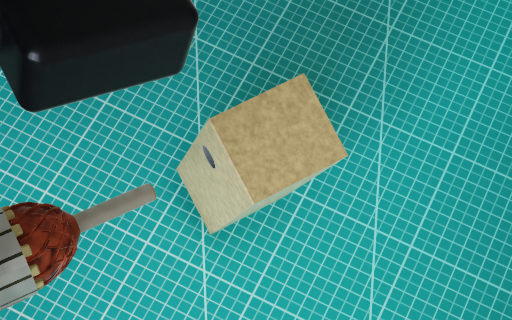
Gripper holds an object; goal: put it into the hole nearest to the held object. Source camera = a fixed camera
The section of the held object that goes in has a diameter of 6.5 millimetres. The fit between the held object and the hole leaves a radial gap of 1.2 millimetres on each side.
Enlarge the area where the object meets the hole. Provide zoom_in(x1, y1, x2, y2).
zoom_in(60, 70, 290, 300)
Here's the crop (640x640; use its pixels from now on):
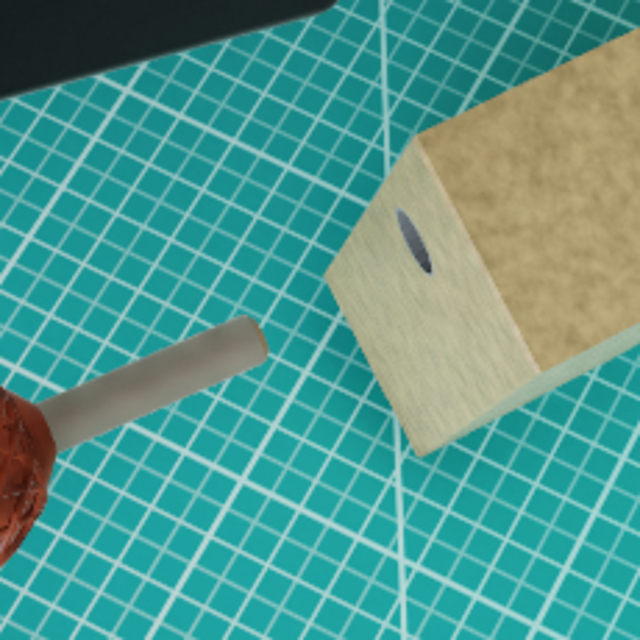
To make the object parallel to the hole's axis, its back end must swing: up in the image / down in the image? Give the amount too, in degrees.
2.8° down
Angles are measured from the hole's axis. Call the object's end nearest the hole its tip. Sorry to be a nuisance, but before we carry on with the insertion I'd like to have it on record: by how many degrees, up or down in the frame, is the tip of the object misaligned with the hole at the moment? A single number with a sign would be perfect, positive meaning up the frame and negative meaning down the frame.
-2.8°
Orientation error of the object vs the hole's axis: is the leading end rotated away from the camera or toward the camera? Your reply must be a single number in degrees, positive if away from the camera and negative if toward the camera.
3.3
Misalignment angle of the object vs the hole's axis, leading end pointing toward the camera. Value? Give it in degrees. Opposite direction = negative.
-3.3
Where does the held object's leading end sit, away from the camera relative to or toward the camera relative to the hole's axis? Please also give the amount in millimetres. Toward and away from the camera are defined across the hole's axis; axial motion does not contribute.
1.8 mm toward
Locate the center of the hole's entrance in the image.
x=414, y=242
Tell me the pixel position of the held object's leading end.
x=259, y=335
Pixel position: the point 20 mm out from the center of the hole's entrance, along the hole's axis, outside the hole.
x=273, y=311
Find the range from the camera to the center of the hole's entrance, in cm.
33.1 cm
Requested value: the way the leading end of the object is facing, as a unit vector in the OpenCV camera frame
[0.87, -0.38, 0.31]
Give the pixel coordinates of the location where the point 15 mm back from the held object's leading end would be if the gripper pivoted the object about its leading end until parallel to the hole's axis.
x=150, y=390
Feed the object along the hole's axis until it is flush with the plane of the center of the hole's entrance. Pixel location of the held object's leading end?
x=424, y=254
